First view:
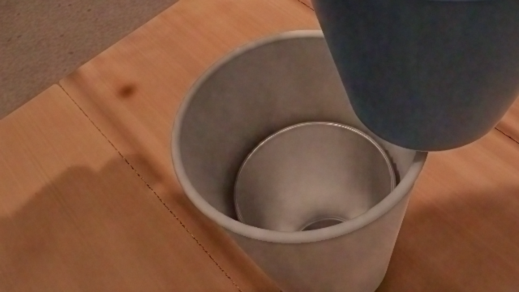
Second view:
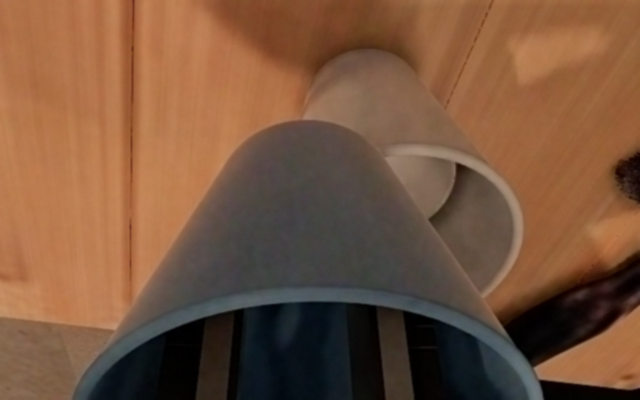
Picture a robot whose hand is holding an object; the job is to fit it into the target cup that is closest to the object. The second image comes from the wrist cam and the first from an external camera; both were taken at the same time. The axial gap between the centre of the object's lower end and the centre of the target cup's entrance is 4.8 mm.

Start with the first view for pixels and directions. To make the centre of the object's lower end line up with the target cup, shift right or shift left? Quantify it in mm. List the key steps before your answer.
Leading end at (426, 90), target cup at (295, 121)
Gap along the axis ≈ 4.8 mm
Pushed straight in, it lands at (426, 99)
Its miss has a component of 132.7 px right
Scale that way ≈ 2.93 px/mm
Offset = 132.7 / 2.93 = 45.3 mm
=> Left, 45.3 mm
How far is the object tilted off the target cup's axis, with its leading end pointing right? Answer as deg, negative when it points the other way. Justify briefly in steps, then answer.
Leading end at (426, 90)
30 mm back along its center line: (433, 25)
If it were straight, that would be at (427, 23)
The difference has a component of 6.1 px right
At about 3.53 px/mm, that's 6.1 / 3.53 = 1.7 mm
Its tail end leans asin(1.7 / 30) = 3° that way, so its leading end points left
=> -3
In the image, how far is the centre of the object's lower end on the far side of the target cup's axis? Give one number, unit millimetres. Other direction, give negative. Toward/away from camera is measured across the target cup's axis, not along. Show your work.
The first view: leading end at (426, 90), target cup at (295, 121)
The second view: leading end at (306, 191), target cup at (391, 256)
Let g be the gap along the axis, d the offset away from the first view's camera, and s the offset to the right in the first view
s ≈ 45.3 mm
In the first view it looks -1.4 mm out along the axis: 0.63 g + 0.76 d - 0.13 s = -1.4
In the second view it looks -21.7 mm across the axis (right is positive): -0.9 d - 0.44 s = -21.7
Solving: g = 4.8 mm, d = 2.0 mm
=> 2.0
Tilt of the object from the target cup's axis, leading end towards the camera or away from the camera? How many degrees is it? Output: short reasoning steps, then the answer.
If it were straight, the object would be seen about 41° from end-on
It's seen about 39° from end-on
Its tail end leans 41 - 39 = 2° towards the camera, so its leading end points away from the camera
=> Away, 2°
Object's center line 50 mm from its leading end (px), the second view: (307, 321)
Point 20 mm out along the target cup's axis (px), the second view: (399, 301)
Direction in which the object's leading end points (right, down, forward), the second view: [-0.02, -0.60, 0.80]
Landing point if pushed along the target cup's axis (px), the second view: (306, 181)
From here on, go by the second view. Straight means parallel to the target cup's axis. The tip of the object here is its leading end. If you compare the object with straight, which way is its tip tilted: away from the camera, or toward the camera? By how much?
Away from the camera, 4 degrees
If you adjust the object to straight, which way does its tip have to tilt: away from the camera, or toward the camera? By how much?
Toward the camera, 4 degrees
